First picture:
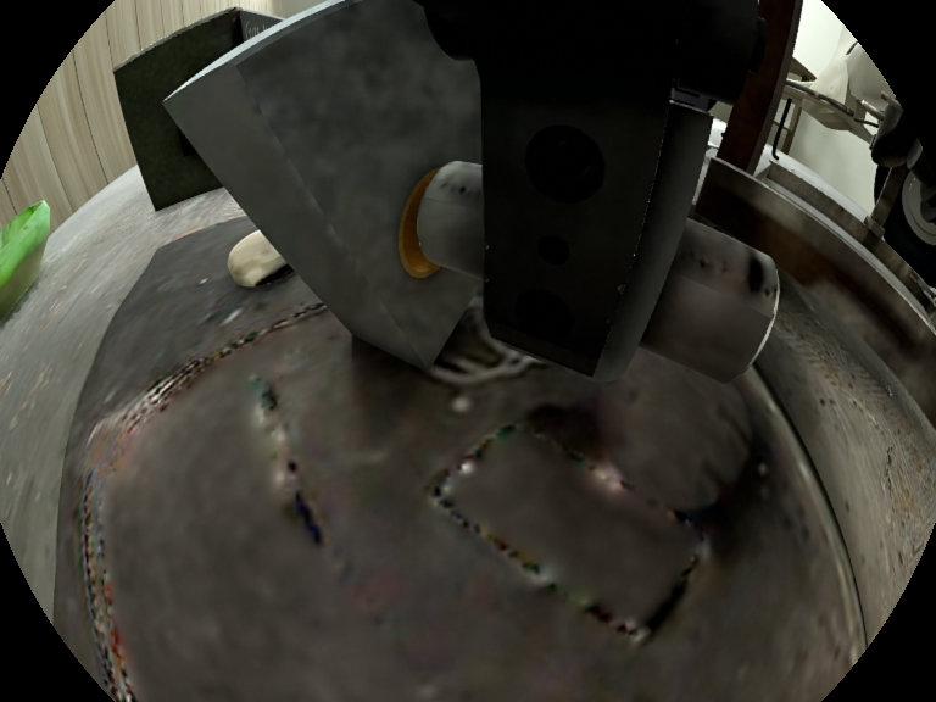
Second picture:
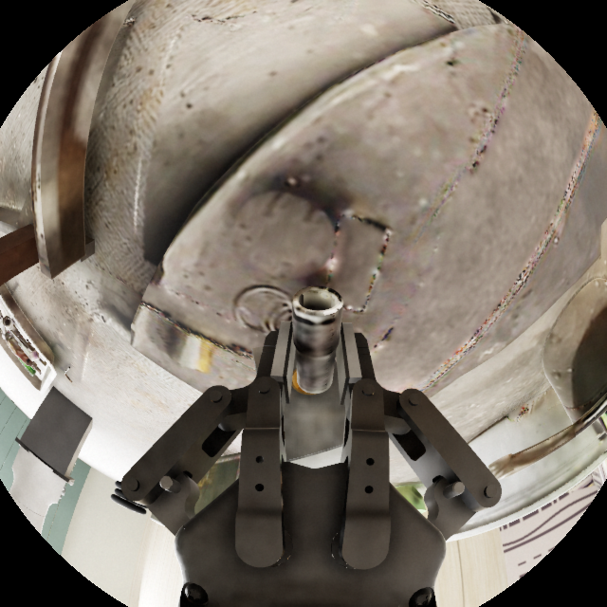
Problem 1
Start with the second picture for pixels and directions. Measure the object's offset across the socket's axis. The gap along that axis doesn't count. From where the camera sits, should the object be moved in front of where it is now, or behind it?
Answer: behind
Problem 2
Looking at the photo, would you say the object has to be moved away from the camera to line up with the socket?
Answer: Yes
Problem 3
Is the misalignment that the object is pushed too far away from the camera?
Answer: No
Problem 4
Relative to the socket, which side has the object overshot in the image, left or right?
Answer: Right
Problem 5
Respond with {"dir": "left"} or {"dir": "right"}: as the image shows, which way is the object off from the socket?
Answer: {"dir": "right"}
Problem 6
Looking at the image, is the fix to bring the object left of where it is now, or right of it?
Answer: The fix is to bring it left.
